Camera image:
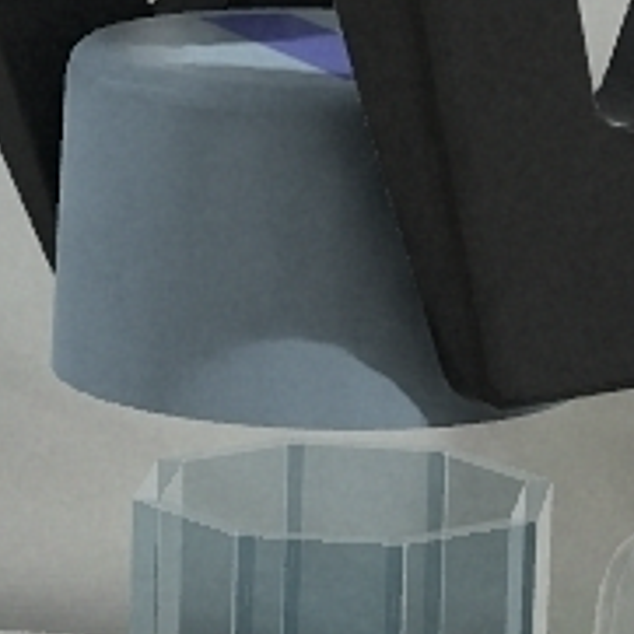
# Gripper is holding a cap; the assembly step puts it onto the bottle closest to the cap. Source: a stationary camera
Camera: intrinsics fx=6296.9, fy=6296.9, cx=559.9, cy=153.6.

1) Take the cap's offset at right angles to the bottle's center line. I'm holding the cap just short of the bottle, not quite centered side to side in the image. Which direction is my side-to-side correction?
Rightward.
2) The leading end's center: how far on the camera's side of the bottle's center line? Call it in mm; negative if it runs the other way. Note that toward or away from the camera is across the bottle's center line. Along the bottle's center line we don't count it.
-4.1
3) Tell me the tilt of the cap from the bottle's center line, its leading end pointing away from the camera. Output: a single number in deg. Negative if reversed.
-1
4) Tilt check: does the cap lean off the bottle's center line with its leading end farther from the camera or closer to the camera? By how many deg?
1° closer
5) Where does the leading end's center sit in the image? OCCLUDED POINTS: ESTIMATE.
(320, 369)
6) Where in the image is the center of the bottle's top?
(344, 489)
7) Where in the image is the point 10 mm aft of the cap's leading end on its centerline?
(326, 184)
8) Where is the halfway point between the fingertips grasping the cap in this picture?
(368, 337)
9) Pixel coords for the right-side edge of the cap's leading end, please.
(589, 378)
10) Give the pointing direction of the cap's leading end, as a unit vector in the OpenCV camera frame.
[-0.04, 0.98, 0.18]
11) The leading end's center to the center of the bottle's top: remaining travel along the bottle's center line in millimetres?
5.4 mm
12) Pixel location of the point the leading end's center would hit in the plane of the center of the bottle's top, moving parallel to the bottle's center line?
(317, 469)
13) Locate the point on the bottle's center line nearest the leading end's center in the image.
(347, 389)
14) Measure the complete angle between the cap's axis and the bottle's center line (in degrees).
1
